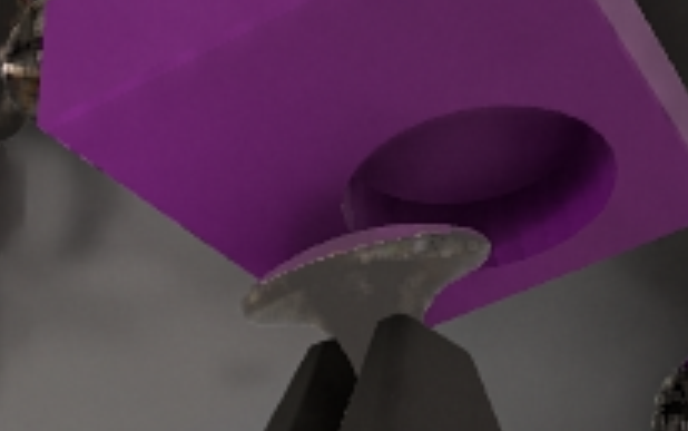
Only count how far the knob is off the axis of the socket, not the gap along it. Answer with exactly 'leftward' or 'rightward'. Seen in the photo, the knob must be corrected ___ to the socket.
rightward
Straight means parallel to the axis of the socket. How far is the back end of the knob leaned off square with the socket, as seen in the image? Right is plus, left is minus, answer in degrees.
6.4°
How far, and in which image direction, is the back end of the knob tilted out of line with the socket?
6.4° to the right
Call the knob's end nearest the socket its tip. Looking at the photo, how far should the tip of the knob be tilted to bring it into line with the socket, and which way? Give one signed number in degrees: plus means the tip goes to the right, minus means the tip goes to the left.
6.4°
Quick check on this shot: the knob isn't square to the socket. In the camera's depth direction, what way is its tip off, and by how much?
Toward the camera, 21.5°
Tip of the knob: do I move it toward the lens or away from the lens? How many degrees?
Away from the lens, 21.5°
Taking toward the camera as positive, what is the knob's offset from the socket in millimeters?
1 mm
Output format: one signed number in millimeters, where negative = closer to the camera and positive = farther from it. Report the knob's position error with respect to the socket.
-1
